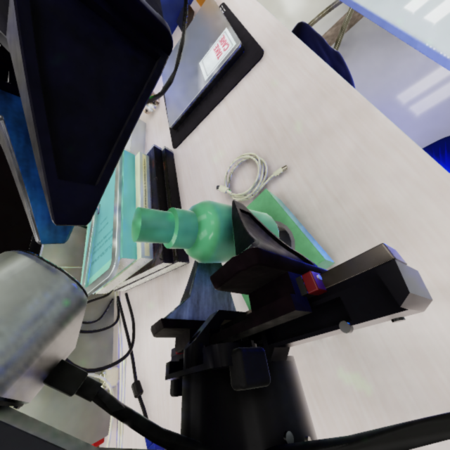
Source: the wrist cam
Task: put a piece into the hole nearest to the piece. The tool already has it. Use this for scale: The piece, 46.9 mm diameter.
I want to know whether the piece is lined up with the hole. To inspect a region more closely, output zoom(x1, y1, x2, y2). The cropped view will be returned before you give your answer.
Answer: zoom(70, 100, 350, 380)
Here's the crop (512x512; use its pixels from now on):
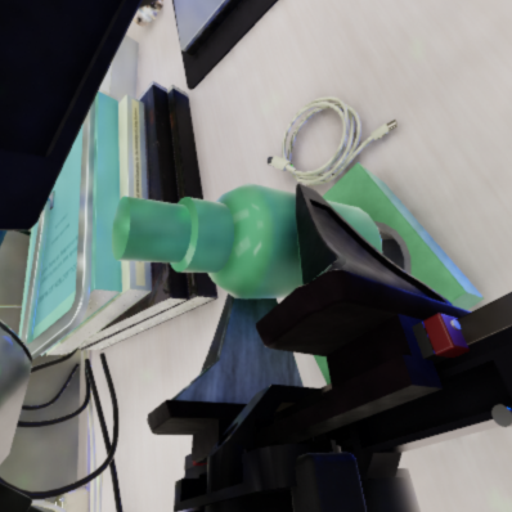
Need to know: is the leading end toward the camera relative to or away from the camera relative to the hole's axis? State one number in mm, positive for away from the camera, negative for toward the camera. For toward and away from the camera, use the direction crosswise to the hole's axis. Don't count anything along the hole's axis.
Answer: -0.8
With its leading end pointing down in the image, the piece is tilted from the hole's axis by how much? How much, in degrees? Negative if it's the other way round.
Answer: -9
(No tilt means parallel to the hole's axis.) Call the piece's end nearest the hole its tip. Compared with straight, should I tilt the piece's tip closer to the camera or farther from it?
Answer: Farther from the camera.
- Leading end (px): (346, 250)
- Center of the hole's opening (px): (363, 266)
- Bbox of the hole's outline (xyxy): [328, 226, 404, 308]
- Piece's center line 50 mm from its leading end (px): (270, 243)
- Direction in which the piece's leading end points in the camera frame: [0.77, 0.11, 0.62]
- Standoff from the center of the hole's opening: 25.1 mm
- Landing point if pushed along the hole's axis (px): (367, 258)
